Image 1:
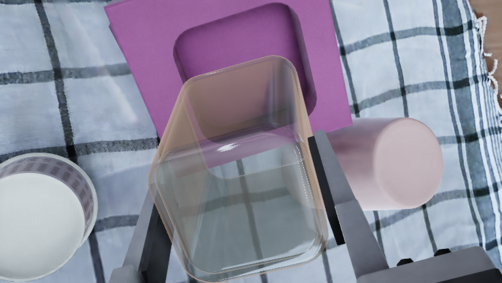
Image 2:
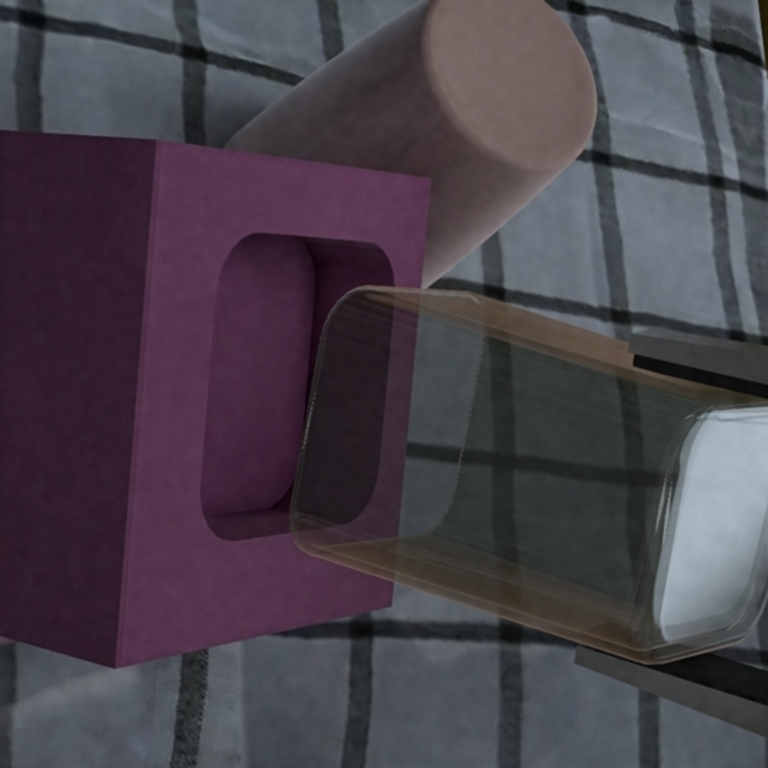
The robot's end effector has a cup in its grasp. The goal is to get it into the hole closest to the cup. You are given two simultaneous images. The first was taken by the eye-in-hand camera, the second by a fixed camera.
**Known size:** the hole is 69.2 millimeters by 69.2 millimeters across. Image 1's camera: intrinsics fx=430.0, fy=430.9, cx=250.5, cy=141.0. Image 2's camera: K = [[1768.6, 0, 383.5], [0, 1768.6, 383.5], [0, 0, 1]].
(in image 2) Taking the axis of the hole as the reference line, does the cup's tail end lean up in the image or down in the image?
Down
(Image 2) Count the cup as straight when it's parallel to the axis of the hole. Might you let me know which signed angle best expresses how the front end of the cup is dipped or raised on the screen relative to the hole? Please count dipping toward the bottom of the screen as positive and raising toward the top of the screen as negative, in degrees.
-7°
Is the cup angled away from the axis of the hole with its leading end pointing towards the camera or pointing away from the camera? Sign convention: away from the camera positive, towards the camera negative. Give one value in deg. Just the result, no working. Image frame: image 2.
4
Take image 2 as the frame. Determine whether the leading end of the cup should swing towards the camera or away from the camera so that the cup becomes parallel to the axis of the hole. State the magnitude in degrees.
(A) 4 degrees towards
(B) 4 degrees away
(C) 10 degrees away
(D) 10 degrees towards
A
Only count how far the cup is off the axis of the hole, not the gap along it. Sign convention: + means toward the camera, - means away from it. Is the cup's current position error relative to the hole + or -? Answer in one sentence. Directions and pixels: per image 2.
The error is -.
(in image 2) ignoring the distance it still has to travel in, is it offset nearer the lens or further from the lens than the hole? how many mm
further from the lens, 20 mm
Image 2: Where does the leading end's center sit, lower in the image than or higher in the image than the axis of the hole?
Lower
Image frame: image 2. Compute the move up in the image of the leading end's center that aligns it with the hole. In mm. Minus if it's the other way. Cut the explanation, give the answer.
4
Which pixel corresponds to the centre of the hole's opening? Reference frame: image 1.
[247, 77]
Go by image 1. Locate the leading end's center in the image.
[248, 121]
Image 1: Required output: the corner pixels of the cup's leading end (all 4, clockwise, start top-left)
[172, 82], [291, 48], [318, 158], [210, 185]
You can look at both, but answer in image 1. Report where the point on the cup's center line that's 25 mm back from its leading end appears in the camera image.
[246, 139]
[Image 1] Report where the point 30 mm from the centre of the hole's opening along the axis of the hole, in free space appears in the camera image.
[254, 96]
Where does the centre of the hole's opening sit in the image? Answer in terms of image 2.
[303, 386]
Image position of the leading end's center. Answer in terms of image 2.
[391, 419]
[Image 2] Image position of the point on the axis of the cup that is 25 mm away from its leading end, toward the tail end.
[475, 446]
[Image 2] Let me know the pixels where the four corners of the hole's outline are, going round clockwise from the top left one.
[221, 229], [399, 243], [374, 520], [195, 547]
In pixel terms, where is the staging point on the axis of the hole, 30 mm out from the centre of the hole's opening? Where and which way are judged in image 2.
[411, 402]
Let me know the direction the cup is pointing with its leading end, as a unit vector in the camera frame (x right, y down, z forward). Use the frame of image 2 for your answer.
[-0.76, -0.23, 0.61]
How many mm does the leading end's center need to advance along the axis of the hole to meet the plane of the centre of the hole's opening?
12 mm
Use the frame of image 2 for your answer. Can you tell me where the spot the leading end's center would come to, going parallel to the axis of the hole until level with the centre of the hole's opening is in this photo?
[350, 412]
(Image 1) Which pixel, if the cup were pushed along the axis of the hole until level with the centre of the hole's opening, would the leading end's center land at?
[246, 113]
